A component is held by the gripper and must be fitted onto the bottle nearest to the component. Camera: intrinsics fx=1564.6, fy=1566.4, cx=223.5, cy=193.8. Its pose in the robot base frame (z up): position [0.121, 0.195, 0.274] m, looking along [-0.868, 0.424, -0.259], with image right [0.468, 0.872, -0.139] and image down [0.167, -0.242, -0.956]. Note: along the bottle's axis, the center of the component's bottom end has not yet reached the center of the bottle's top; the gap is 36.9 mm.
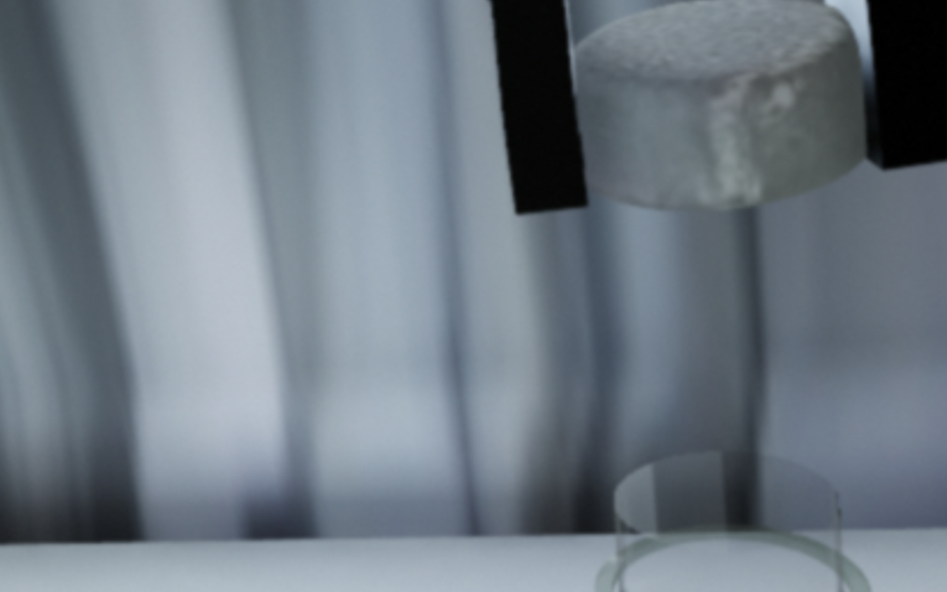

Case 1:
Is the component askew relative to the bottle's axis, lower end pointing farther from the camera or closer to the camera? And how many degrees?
farther, 7°
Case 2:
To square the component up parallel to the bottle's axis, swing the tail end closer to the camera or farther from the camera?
farther
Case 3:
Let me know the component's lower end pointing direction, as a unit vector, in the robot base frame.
[-0.06, 0.11, -0.99]
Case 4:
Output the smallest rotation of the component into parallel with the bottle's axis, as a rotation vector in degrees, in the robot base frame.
[-7, -4, 0]
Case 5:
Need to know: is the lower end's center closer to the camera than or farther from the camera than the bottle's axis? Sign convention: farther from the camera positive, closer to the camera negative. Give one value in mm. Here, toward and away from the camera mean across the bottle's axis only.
1
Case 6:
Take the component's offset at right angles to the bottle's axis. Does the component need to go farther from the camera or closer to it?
Closer to the camera, by 1 mm.
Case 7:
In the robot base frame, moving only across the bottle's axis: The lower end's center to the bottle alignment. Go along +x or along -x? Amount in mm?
0 mm
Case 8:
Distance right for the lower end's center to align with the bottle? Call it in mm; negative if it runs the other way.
-2
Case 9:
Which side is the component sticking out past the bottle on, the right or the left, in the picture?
right
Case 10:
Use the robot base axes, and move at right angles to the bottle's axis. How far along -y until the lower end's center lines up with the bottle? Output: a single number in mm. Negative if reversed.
2
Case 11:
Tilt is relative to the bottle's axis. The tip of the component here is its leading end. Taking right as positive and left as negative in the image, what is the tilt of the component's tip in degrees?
2°
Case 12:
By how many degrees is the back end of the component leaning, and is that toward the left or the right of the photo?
2°, toward the left.
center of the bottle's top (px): [723, 498]
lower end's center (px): [719, 151]
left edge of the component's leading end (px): [572, 166]
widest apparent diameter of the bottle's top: 225 px
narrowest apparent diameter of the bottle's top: 100 px
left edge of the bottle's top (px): [612, 498]
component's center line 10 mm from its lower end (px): [709, 55]
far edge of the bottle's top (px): [721, 450]
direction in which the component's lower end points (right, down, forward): [0.21, 0.91, 0.36]
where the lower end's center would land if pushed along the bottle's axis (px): [739, 492]
